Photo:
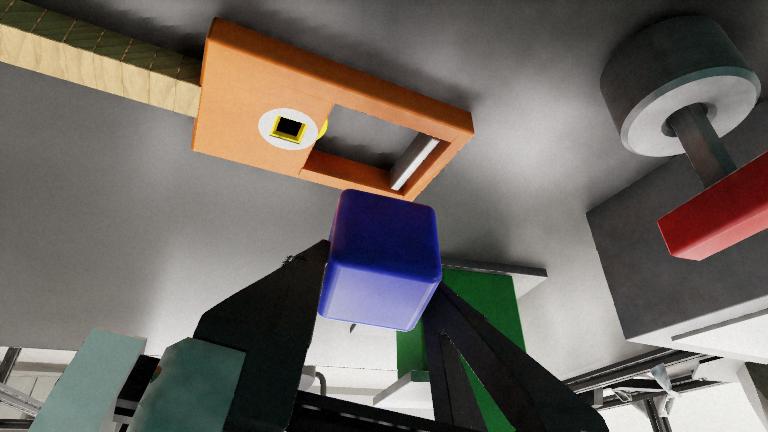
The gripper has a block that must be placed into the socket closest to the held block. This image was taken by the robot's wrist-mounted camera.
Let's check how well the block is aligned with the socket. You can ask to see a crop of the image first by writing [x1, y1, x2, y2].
[210, 30, 600, 420]
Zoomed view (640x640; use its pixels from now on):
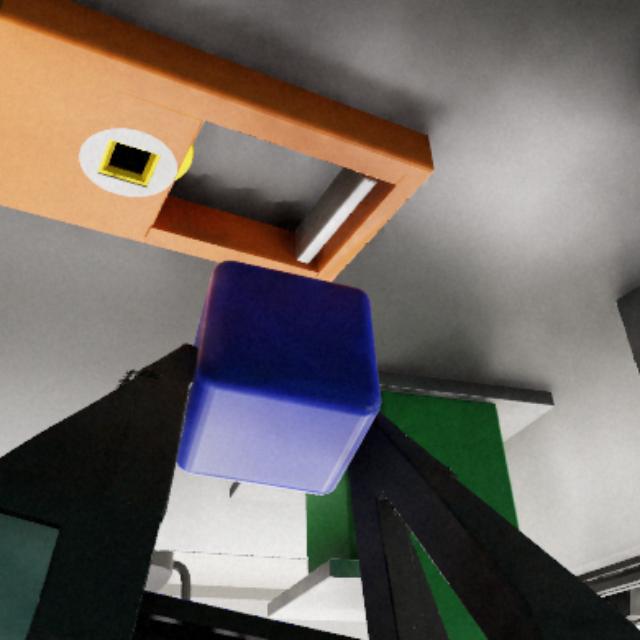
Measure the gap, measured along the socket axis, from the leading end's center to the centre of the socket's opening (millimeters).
31.1
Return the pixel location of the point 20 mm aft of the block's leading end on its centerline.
(275, 377)
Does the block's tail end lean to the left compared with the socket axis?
yes
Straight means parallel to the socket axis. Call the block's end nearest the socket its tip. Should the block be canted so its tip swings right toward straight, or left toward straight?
Left
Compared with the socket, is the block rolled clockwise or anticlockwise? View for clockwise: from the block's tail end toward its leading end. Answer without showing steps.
anticlockwise
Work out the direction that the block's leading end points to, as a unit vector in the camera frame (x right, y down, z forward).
[0.01, -0.67, 0.74]
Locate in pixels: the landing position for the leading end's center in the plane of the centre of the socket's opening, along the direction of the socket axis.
(276, 231)
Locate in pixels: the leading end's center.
(277, 321)
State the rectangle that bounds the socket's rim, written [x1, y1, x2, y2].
[150, 120, 395, 272]
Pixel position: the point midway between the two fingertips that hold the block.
(273, 383)
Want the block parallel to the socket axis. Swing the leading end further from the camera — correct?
no
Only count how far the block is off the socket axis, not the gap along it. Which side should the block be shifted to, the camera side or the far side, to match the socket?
The camera side, 11.1 mm.
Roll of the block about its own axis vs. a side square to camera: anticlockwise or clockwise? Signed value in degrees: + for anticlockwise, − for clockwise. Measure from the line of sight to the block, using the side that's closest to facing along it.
-13.4
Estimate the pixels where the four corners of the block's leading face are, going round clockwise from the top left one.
(220, 253), (369, 285), (325, 379), (193, 354)
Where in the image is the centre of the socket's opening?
(268, 206)
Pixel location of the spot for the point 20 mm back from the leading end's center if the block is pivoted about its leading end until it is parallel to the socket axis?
(277, 388)
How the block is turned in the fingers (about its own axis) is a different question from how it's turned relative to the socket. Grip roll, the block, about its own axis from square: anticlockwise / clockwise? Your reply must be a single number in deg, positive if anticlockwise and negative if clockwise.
+9.9
